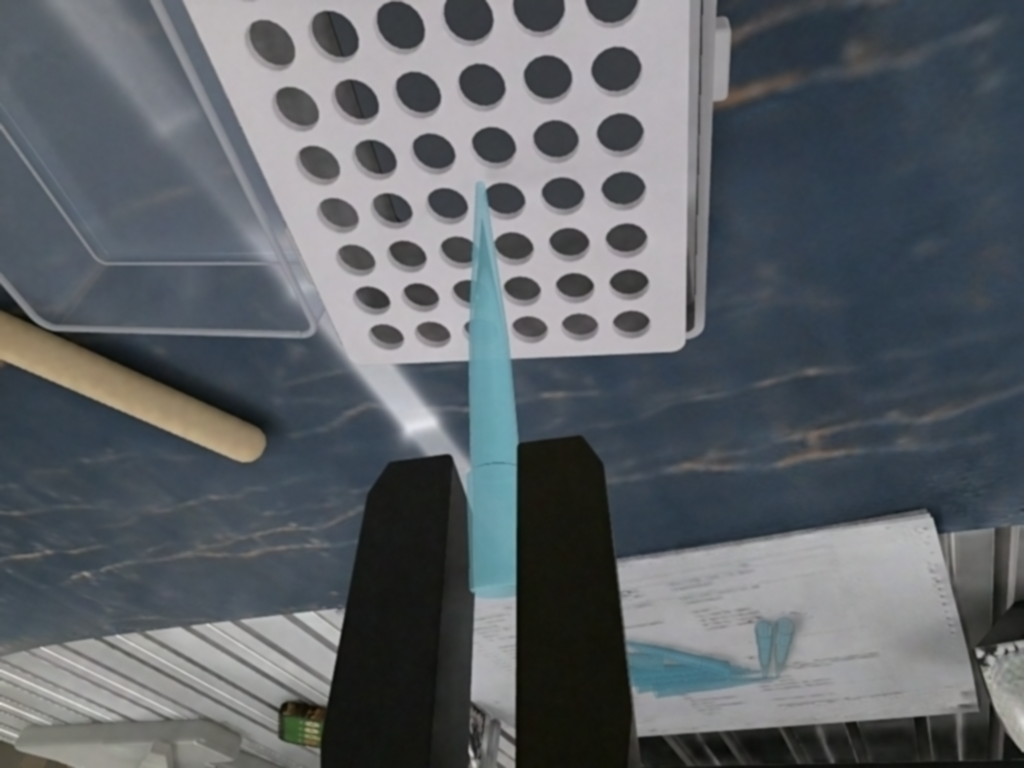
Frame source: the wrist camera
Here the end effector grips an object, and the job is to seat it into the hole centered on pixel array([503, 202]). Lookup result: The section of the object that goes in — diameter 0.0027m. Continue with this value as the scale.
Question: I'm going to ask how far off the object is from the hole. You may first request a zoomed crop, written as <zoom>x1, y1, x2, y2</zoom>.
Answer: <zoom>410, 120, 660, 370</zoom>
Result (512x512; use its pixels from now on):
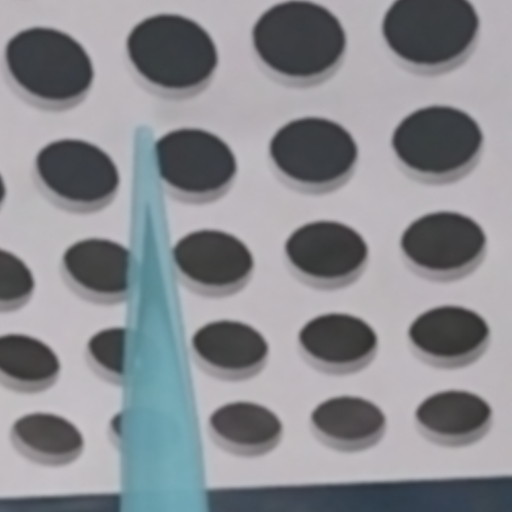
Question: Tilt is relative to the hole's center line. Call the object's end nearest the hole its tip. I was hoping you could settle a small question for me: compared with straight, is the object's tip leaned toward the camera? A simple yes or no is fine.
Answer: Yes
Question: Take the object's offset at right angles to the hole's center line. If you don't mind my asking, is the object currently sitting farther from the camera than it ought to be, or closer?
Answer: closer
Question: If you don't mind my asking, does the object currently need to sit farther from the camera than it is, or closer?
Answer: farther
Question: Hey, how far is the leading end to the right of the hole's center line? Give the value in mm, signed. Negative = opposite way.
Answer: -4.7
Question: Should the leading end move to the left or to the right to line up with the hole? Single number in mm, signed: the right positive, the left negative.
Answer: +4.7
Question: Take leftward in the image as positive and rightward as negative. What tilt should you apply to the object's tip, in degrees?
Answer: -12°
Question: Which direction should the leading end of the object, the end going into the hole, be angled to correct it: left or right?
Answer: right
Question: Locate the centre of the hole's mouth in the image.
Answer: [192, 168]
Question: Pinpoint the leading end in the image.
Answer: [143, 131]
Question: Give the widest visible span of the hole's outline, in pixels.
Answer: 88
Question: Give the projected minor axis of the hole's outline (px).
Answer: 75
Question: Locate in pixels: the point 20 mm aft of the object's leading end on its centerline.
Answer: [154, 326]
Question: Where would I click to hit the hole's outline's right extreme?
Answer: [235, 178]
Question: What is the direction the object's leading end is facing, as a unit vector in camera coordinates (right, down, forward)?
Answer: [-0.06, -0.89, 0.45]
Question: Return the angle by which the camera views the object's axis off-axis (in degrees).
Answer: 48
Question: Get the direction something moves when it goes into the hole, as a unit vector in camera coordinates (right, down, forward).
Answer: [0.10, -0.74, 0.67]
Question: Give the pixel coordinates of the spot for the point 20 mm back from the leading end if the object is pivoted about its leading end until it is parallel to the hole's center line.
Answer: [109, 278]
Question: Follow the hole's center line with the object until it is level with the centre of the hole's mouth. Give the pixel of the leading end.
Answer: [146, 119]
